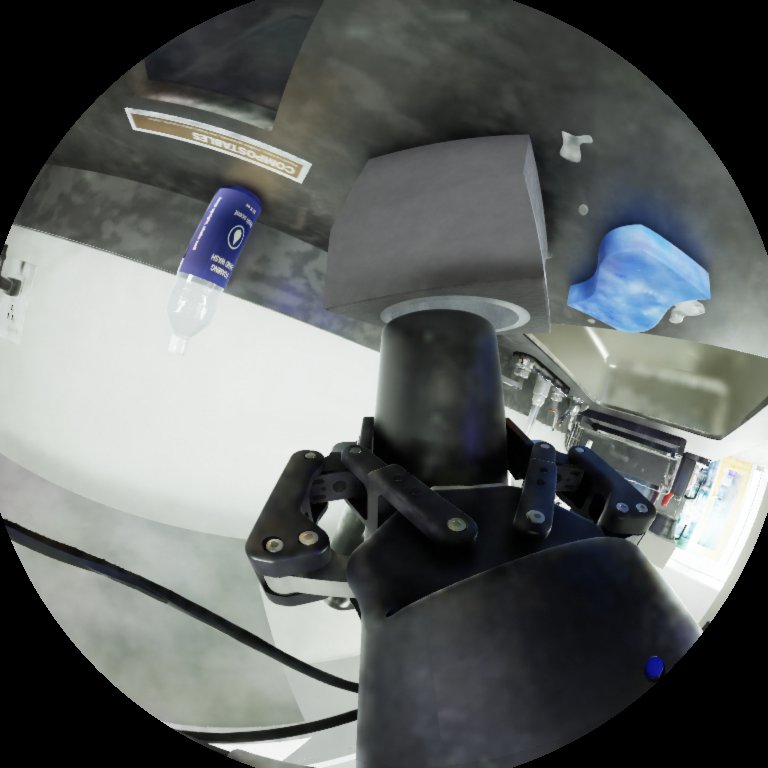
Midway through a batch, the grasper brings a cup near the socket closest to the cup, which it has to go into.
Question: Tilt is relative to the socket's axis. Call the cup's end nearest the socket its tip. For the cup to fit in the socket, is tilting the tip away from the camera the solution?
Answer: No
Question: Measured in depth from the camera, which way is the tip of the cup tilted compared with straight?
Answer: Away from the camera
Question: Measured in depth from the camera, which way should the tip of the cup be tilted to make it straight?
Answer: Toward the camera
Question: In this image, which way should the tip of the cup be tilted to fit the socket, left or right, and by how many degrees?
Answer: Right, 2 degrees
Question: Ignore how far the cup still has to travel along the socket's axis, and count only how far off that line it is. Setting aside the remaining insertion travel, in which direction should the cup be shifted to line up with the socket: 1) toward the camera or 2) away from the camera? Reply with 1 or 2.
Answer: 1
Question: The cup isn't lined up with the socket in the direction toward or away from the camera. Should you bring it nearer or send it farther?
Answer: Nearer
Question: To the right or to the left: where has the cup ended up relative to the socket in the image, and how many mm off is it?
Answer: To the left, 10.0 mm
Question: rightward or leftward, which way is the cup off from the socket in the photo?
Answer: leftward
